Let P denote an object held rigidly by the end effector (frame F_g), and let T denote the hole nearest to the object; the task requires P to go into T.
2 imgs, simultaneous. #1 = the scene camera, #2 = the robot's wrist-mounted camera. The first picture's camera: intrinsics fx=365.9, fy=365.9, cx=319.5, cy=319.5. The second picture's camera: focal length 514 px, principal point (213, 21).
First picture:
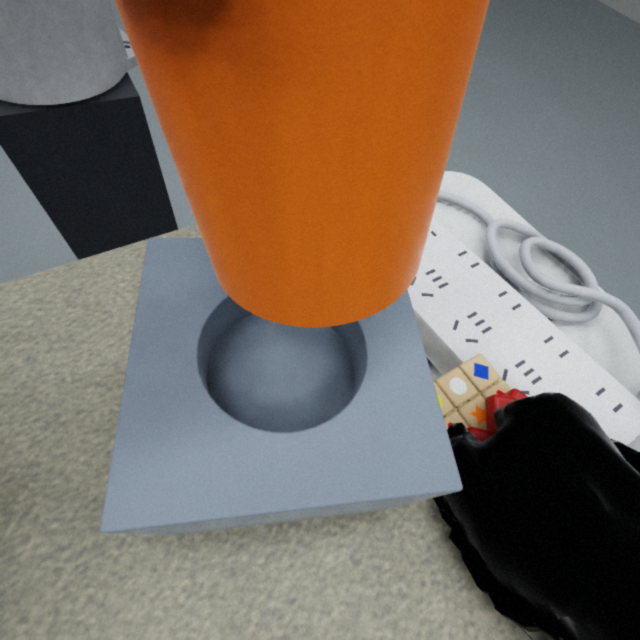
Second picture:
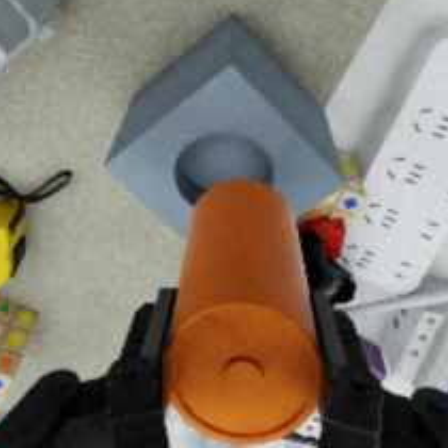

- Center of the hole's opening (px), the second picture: (223, 175)

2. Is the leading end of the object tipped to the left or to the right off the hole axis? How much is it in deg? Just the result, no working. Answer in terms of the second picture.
0°
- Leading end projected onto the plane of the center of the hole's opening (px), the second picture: (242, 176)
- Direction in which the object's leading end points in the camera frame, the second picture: [0.06, -0.16, 0.99]
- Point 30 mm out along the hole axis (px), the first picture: (289, 291)
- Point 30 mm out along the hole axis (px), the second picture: (221, 215)
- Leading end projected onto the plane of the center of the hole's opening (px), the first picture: (303, 325)
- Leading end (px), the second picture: (242, 227)
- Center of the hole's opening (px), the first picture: (284, 346)
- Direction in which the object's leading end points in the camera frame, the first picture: [0.03, 0.60, 0.80]
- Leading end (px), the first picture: (316, 246)
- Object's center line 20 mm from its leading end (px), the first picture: (312, 167)

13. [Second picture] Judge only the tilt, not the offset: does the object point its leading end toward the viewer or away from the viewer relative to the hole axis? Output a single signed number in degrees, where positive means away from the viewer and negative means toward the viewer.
10

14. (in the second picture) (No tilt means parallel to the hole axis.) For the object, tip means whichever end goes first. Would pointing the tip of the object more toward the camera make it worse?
No

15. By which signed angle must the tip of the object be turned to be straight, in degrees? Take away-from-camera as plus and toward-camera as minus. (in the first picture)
+5°

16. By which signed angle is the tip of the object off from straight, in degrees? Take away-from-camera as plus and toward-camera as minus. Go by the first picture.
-5°

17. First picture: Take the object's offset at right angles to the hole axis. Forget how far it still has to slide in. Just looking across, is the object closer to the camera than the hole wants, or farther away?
farther away

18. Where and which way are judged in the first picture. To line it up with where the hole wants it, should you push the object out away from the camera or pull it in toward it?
Pull in
